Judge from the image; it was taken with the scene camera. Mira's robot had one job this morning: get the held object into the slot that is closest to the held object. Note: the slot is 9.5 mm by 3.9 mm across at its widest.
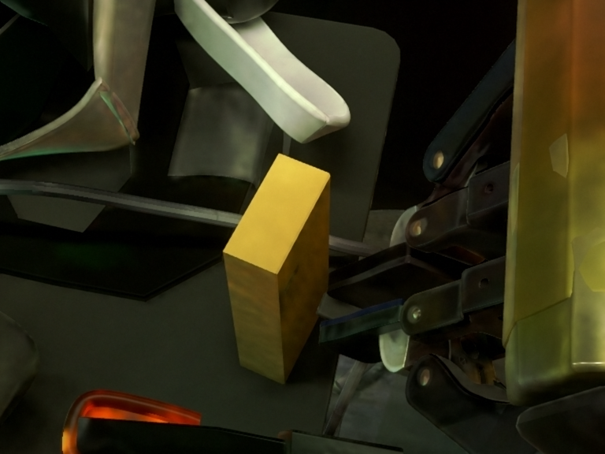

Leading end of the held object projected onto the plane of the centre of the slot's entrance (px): [292, 290]
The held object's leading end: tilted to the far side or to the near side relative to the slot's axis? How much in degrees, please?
Near side, 19°
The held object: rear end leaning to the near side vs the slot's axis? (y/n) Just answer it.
No
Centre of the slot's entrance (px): [291, 279]
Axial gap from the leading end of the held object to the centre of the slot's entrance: 0.0091 m
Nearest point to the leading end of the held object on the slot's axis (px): [319, 290]
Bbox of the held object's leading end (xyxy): [314, 290, 325, 315]
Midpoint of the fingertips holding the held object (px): [350, 318]
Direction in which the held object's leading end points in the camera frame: [-0.90, -0.42, -0.11]
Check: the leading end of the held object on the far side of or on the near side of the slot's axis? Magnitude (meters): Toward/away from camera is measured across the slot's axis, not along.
Far side, 0.0083 m
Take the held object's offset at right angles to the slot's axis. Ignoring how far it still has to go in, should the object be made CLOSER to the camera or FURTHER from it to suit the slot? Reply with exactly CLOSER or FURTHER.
CLOSER
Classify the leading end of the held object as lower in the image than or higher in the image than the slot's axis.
Lower
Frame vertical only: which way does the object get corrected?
Toward the top
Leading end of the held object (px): [320, 302]
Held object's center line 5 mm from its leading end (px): [335, 309]
